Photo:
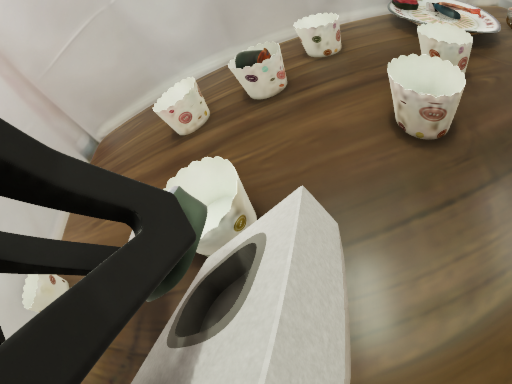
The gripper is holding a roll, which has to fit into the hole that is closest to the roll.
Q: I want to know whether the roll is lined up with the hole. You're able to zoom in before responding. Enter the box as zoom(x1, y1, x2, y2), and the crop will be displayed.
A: zoom(70, 180, 270, 380)
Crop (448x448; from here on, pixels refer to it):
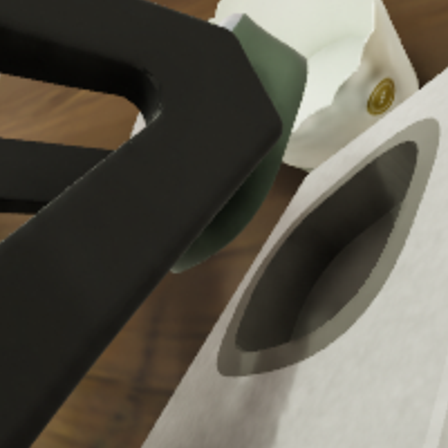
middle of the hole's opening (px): [323, 246]
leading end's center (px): [238, 167]
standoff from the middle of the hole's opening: 17 mm
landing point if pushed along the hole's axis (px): [324, 241]
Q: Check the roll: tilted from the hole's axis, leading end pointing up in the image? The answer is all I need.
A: yes
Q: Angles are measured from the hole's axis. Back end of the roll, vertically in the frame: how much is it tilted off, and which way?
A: 10°, down
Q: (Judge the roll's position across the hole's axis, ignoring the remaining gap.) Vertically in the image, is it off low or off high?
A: High
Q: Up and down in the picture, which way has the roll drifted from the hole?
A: Up
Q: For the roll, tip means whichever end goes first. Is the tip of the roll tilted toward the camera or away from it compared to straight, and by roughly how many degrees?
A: Away from the camera, 10°
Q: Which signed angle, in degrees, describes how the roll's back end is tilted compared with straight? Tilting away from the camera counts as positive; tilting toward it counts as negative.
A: -10°
